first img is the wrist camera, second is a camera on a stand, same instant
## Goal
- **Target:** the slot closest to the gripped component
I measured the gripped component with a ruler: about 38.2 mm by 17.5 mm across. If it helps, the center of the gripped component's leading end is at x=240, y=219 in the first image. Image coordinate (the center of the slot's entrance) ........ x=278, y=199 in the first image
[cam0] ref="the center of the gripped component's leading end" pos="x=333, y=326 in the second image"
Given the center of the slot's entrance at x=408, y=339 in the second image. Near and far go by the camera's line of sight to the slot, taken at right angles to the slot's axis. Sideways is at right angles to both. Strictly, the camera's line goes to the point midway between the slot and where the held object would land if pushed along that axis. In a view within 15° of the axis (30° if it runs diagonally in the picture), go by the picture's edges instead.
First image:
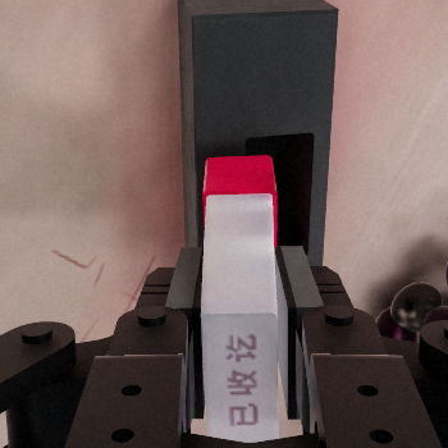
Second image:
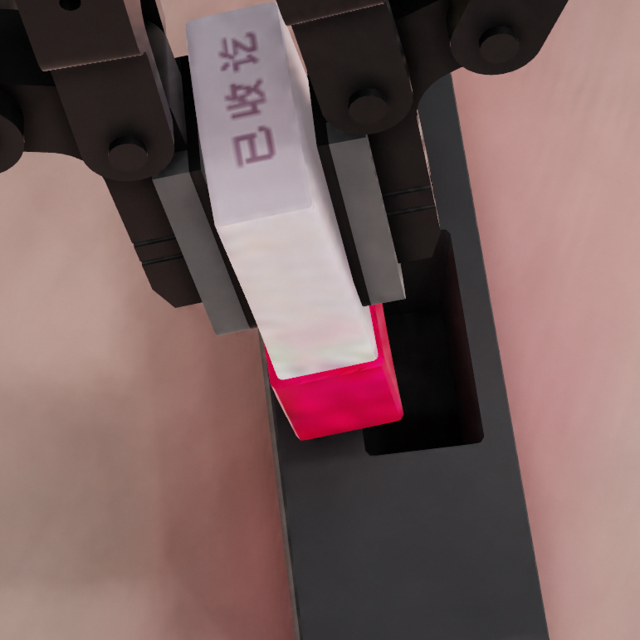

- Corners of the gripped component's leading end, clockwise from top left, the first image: x=205, y=156, x=272, y=154, x=272, y=278, x=211, y=278
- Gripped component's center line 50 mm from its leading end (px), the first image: x=242, y=337
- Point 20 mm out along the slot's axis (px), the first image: x=295, y=234
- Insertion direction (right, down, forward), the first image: [-0.13, -0.37, 0.92]
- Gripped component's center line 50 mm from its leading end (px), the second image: x=271, y=170
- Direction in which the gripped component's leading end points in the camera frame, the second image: [0.10, 0.42, 0.90]
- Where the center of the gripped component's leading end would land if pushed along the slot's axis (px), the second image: x=333, y=350
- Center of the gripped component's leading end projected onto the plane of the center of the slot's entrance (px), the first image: x=234, y=204

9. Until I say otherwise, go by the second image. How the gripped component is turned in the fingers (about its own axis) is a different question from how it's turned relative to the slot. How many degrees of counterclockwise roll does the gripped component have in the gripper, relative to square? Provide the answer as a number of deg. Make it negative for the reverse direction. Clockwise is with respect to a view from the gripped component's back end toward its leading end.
+0.5

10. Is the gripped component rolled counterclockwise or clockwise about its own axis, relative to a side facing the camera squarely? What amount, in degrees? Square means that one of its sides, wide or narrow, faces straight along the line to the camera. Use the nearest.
Clockwise, 10.8°

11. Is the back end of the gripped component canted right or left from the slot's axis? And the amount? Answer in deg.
Left, 9.9°

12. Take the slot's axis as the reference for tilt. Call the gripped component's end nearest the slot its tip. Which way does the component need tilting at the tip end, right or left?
Left

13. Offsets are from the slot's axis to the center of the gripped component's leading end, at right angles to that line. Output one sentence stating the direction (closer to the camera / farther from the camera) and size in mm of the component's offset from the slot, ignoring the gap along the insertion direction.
The component is 2.5 mm closer to the camera.

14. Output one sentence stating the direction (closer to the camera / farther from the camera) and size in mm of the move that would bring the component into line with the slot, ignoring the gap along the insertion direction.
Move it 2.5 mm farther from the camera.

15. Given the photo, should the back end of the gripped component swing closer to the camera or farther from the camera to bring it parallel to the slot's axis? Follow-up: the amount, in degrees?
Farther, 0.9°

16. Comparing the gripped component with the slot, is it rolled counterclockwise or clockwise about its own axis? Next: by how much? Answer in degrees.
Counterclockwise, 1.4°
